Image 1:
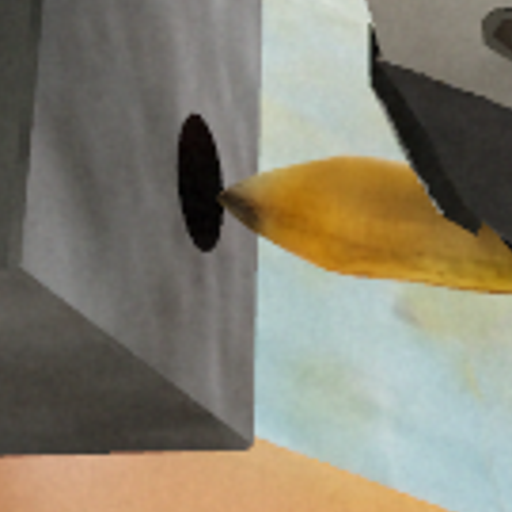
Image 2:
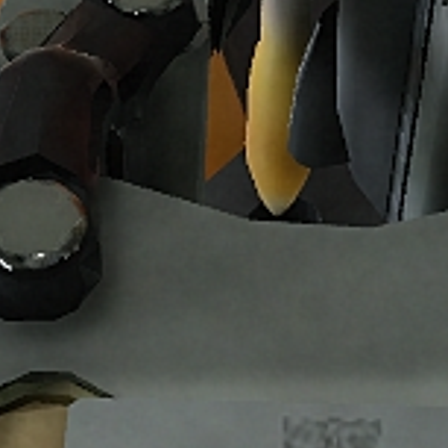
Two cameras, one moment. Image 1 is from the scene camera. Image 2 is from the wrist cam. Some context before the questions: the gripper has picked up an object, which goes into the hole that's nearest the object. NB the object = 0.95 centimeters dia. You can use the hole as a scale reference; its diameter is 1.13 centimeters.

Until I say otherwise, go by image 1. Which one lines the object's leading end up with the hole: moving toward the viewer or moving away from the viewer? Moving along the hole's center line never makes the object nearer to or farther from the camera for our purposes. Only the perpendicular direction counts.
toward
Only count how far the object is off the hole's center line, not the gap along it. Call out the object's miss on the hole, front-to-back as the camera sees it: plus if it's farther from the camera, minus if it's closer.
+1.2 mm
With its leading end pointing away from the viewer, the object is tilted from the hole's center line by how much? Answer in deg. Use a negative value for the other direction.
7
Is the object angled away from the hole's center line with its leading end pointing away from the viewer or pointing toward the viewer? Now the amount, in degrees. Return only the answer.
away, 7°
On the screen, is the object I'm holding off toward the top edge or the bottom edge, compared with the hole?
bottom
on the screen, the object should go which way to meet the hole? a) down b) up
b
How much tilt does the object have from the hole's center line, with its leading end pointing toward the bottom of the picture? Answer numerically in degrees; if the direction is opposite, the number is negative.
-12
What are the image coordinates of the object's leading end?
[216, 196]
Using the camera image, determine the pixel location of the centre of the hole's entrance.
[201, 182]
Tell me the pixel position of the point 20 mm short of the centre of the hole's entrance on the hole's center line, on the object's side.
[442, 160]
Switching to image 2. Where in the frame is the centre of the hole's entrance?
[282, 228]
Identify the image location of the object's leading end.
[276, 215]
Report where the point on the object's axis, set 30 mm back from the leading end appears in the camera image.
[286, 42]
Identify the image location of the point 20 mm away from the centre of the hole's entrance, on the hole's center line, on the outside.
[260, 132]
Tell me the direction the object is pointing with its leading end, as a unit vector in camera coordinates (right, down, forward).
[-0.06, 0.83, 0.55]
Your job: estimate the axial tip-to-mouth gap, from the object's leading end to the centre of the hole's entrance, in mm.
0.8 mm
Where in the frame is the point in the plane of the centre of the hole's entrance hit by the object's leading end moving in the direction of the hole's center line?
[277, 219]
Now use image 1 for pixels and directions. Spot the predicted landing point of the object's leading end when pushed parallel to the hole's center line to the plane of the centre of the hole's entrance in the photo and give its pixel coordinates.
[207, 197]
